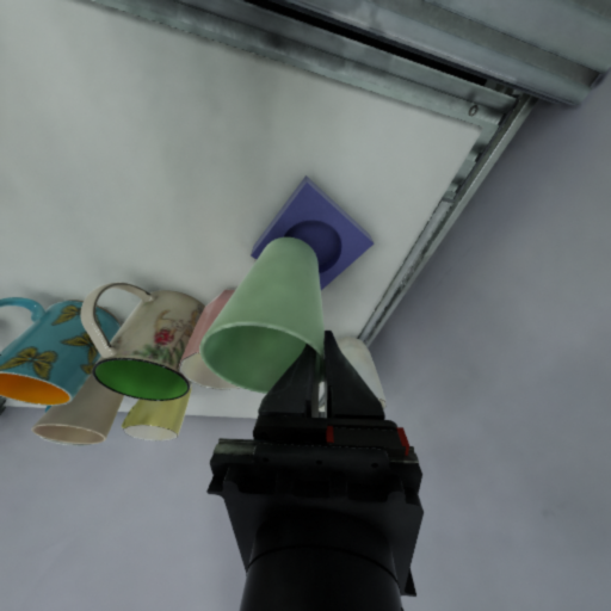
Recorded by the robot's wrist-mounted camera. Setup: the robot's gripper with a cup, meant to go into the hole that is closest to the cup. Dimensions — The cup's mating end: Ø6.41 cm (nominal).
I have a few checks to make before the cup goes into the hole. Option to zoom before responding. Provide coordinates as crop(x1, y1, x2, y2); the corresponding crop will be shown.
crop(170, 180, 430, 440)
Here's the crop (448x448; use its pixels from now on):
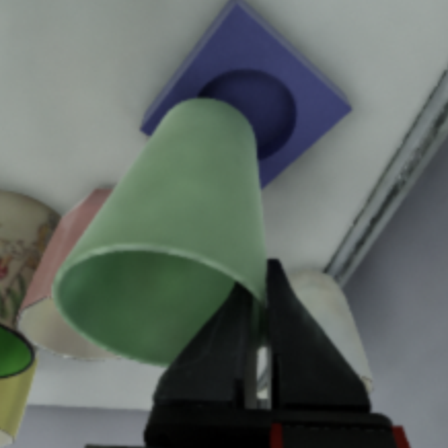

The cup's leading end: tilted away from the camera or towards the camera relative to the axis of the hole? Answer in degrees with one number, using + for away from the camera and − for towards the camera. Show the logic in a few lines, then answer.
Leading end at (207, 140)
50 mm back along its center line: (194, 191)
If it were straight, that would be at (206, 191)
The difference has a component of 0.0 px towards the camera
At about 1.4 px/mm, that's 0.0 / 1.4 = 0.0 mm
Its rear end leans asin(0.0 / 50) = 0° that way
So: 0

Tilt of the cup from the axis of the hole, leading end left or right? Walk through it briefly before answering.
Leading end at (207, 140)
50 mm back along its center line: (194, 191)
If it were straight, that would be at (206, 191)
The difference has a component of 11.8 px left
At about 1.84 px/mm, that's 11.8 / 1.84 = 6.4 mm
Its rear end leans asin(6.4 / 50) = 7° that way, so its leading end points right
So: Right

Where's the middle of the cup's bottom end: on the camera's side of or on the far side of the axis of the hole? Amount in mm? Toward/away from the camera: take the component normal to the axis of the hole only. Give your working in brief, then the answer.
Leading end at (207, 140), hole at (244, 120)
Gap along the axis ≈ 12.1 mm
Pushed straight in, it lands at (208, 130)
Its miss has a component of 9.2 px away from the camera
Scale that way ≈ 1.35 px/mm
Offset = 9.2 / 1.35 = 6.8 mm
So: Far side, 6.8 mm
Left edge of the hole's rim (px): (191, 121)
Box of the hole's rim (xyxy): [191, 69, 296, 162]
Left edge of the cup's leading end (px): (161, 138)
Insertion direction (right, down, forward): [-0.03, -0.69, 0.72]
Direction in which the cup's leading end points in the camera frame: [0.10, -0.69, 0.72]
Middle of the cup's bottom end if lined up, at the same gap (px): (245, 130)
